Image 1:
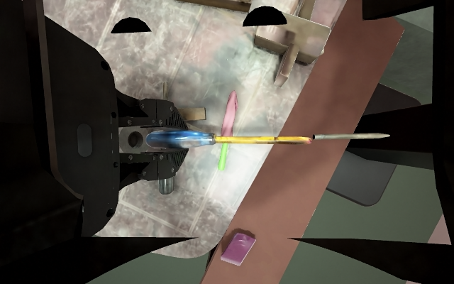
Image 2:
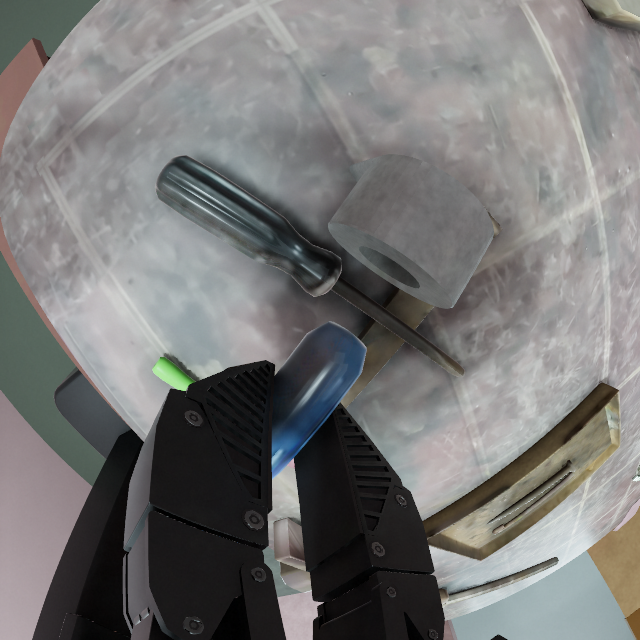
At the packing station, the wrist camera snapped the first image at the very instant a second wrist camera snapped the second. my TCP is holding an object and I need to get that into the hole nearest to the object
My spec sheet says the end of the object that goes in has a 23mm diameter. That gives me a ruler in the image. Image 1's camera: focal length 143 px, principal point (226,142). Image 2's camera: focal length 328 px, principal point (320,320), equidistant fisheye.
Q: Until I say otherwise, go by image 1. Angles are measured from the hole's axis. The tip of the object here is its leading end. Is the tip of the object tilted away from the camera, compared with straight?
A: No
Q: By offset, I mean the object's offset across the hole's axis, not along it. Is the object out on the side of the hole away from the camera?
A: No
